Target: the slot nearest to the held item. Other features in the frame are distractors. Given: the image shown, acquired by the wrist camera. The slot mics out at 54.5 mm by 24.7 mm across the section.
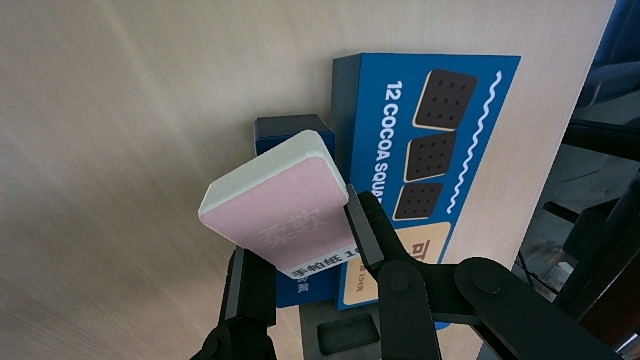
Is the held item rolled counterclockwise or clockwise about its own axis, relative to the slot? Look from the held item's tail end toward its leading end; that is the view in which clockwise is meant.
Clockwise

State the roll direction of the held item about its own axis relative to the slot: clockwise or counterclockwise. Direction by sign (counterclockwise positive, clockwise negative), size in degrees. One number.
-5.4

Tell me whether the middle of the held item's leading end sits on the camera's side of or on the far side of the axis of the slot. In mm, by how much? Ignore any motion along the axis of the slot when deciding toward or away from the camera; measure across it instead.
Camera's side, 8.1 mm

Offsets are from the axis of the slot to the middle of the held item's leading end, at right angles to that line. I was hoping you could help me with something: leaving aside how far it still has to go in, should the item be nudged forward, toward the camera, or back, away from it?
back

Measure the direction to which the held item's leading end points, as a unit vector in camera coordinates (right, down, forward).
[0.42, 0.68, 0.60]

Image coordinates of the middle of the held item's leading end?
(331, 251)

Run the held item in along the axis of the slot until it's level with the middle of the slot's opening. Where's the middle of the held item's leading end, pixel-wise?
(334, 342)

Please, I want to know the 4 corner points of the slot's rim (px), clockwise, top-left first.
(315, 325), (370, 311), (381, 341), (320, 357)

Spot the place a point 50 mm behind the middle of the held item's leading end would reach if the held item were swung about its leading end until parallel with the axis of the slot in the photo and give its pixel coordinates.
(328, 179)

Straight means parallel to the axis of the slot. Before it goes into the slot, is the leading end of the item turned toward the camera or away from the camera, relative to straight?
away

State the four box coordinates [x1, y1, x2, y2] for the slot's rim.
[315, 311, 381, 357]

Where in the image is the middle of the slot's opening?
(347, 332)

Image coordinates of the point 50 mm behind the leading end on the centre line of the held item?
(289, 201)

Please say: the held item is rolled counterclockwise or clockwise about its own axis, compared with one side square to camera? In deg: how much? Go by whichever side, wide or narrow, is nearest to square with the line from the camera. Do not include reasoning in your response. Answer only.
Clockwise, 25.1°

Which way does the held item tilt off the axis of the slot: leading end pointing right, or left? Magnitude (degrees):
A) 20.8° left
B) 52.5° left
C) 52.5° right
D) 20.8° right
D

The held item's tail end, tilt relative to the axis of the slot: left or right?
Left

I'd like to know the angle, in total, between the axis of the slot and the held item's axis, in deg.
25.7°
